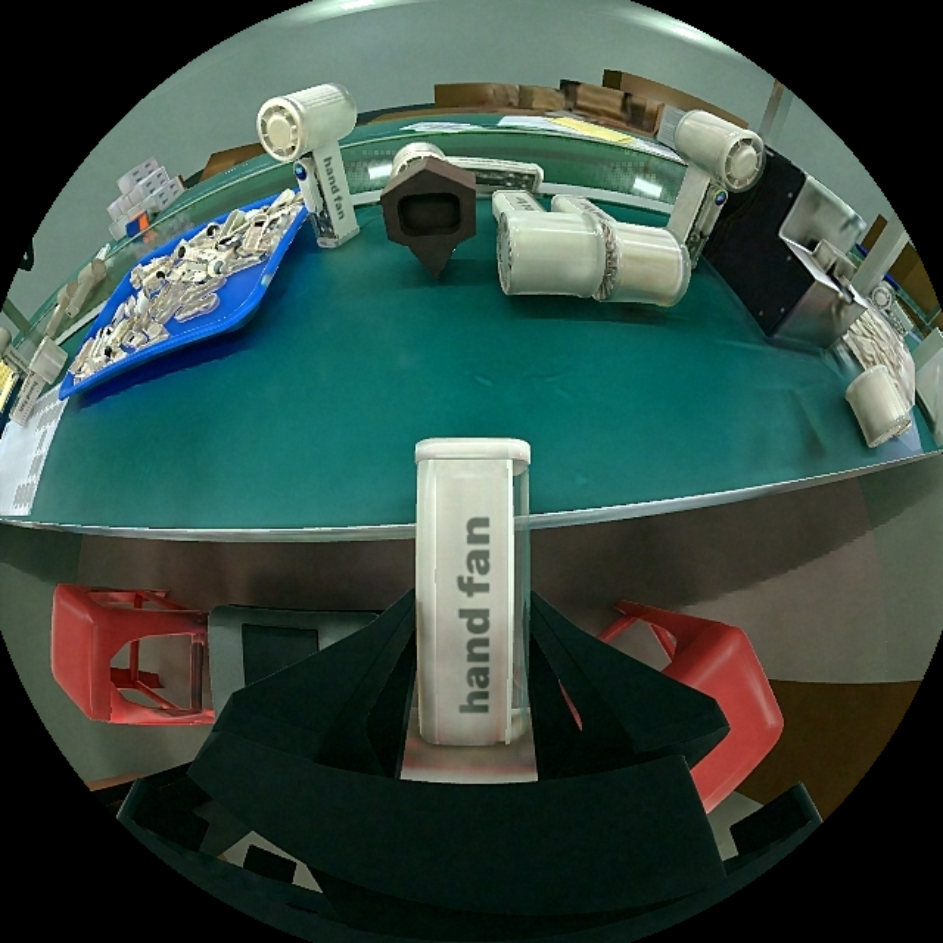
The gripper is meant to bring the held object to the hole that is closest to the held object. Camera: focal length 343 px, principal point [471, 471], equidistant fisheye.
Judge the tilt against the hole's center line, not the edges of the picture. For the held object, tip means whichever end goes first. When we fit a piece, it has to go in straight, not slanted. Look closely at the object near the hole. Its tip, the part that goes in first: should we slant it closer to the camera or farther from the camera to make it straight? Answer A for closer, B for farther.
B
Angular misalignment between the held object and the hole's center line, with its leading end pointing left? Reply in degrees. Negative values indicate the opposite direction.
1
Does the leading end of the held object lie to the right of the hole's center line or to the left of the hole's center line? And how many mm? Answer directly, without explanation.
27.2 mm right
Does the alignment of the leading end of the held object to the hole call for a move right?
no
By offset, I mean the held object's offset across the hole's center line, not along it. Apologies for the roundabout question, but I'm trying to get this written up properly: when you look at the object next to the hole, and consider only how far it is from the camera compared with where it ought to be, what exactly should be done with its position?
Move it closer to the camera
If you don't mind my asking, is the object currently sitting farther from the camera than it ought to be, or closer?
farther
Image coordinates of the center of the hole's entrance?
[429, 215]
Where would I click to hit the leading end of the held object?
[472, 449]
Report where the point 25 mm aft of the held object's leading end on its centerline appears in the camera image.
[472, 522]
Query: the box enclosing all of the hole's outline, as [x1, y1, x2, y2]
[397, 192, 460, 236]
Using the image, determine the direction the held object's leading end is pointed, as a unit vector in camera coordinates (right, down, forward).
[0.00, -0.98, 0.20]
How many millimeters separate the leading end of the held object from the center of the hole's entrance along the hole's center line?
156.5 mm
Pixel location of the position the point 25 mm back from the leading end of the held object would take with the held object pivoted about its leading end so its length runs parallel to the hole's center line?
[472, 520]
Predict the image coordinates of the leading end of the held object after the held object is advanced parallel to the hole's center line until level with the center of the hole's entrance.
[471, 232]
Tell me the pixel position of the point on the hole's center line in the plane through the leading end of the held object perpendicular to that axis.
[391, 430]
